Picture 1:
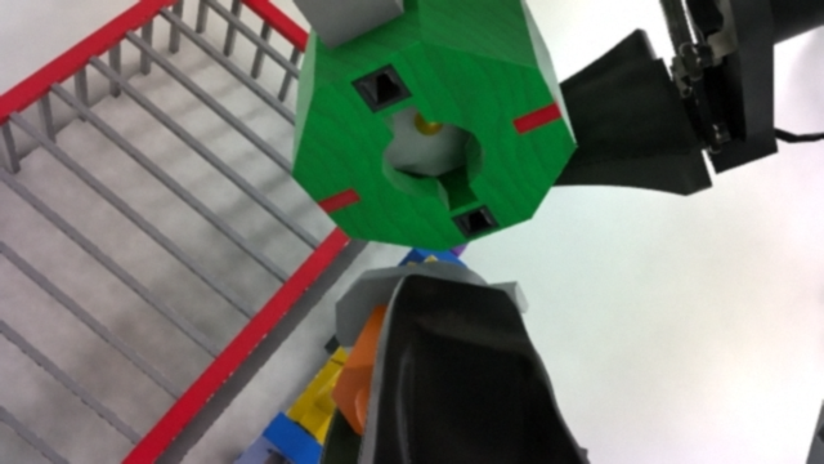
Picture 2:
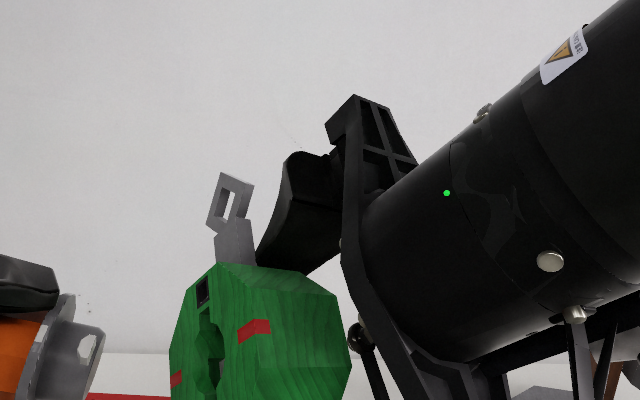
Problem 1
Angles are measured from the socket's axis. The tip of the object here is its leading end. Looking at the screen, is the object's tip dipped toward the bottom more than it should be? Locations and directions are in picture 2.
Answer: Yes
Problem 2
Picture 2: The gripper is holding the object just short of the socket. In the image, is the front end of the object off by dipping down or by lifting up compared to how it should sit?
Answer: down
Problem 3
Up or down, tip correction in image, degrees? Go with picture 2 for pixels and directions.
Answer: Up 12°
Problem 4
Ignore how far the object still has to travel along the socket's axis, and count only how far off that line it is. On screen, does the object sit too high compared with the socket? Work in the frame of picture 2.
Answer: No
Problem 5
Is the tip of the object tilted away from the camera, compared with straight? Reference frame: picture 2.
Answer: No
